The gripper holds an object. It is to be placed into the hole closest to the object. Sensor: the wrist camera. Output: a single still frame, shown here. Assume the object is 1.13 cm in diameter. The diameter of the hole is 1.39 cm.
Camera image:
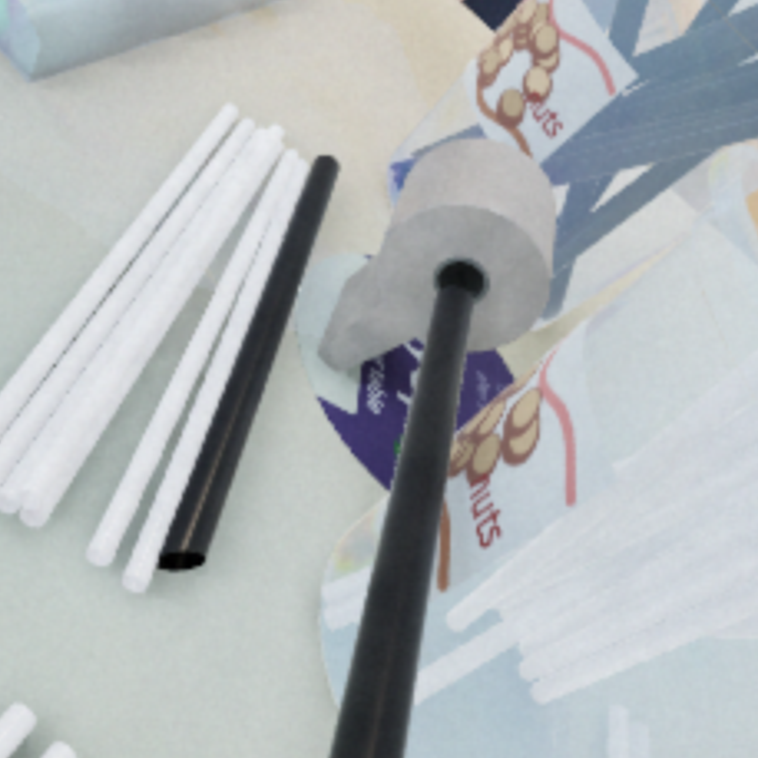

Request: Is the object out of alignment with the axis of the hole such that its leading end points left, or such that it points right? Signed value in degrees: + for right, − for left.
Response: -1
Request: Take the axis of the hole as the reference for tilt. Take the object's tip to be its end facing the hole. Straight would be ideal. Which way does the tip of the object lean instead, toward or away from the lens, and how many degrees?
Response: Away from the lens, 7°
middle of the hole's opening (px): (461, 281)
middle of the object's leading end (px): (453, 303)
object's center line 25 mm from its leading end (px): (446, 343)
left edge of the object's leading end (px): (434, 299)
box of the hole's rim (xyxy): [438, 261, 484, 301]
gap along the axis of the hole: 12.6 mm
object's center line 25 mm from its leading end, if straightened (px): (442, 353)
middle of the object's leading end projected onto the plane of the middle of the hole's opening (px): (458, 280)
